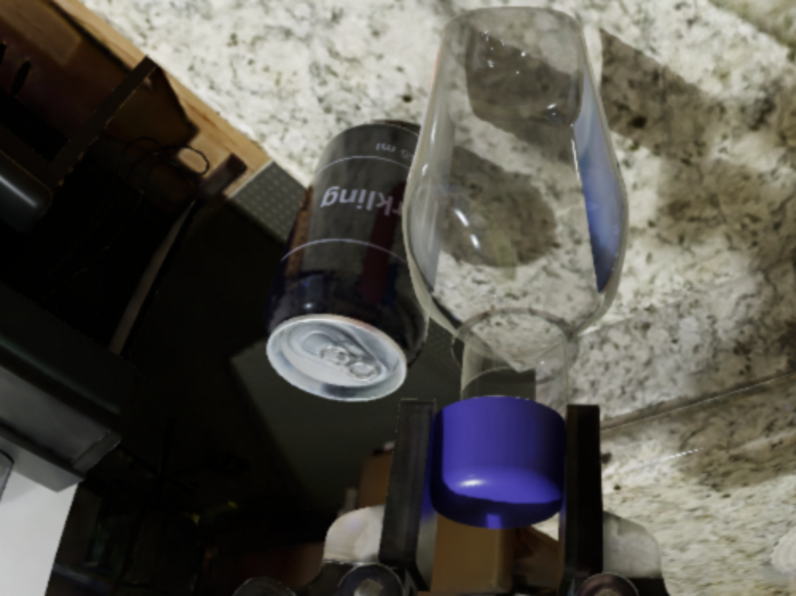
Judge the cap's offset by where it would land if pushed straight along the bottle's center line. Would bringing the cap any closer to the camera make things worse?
No

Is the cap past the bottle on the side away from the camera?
Yes

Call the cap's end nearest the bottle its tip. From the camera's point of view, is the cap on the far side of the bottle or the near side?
The far side

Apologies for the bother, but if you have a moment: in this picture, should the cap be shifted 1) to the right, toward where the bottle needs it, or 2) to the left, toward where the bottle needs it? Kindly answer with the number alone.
1

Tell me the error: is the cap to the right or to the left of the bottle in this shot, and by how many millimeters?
To the left, 4 millimeters
